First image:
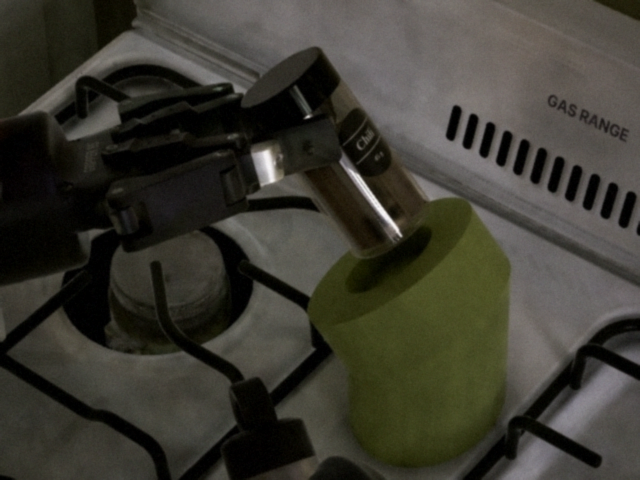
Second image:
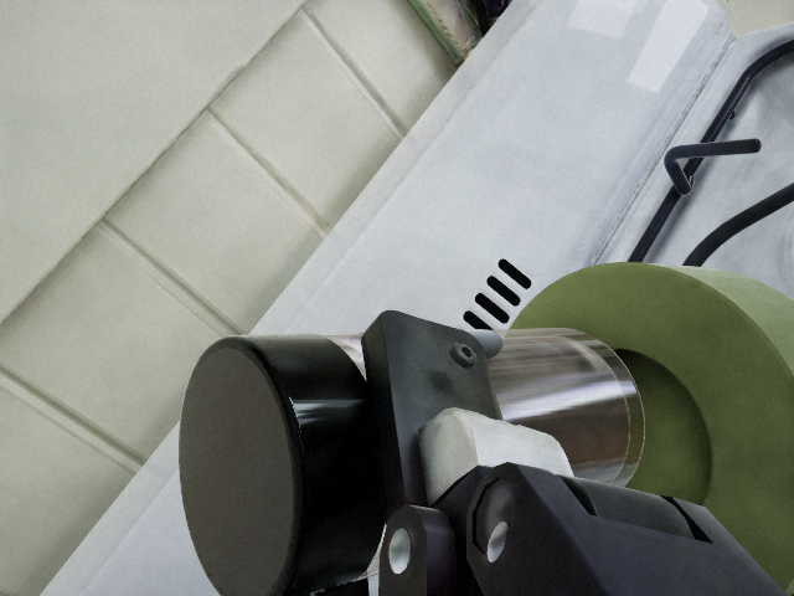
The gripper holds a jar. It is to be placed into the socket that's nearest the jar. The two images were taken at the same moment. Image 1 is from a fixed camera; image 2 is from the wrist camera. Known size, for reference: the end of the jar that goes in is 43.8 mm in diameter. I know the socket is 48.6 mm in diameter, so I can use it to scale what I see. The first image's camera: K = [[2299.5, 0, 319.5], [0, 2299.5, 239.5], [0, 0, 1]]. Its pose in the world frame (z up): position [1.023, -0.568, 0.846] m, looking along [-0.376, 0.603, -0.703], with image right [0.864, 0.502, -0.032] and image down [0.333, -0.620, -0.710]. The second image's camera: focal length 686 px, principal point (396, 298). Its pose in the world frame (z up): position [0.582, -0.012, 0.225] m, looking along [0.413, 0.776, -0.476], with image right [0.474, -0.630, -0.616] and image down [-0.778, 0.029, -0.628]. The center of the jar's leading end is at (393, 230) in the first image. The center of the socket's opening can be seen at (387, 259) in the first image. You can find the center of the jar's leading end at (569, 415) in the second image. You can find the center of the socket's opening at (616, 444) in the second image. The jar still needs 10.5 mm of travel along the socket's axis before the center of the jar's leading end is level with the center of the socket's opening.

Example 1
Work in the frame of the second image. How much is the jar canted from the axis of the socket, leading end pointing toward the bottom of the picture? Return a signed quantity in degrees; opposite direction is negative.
-0.2

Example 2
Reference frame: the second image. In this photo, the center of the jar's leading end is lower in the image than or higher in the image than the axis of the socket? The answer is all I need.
Higher

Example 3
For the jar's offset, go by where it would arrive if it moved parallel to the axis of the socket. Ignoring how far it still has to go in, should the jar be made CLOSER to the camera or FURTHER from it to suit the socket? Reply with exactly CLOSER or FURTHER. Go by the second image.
CLOSER

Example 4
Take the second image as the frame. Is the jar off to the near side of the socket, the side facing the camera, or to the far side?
far

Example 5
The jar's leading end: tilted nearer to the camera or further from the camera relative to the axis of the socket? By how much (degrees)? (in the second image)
Further, 0.4°
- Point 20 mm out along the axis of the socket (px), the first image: (364, 226)
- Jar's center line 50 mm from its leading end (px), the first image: (332, 147)
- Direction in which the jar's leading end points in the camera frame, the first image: [0.57, 0.76, 0.32]
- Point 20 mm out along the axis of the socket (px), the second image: (567, 455)
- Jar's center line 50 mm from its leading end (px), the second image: (418, 440)
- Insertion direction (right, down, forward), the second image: [0.78, 0.01, 0.63]
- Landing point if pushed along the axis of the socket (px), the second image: (594, 411)
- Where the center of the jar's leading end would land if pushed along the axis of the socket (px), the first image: (405, 247)
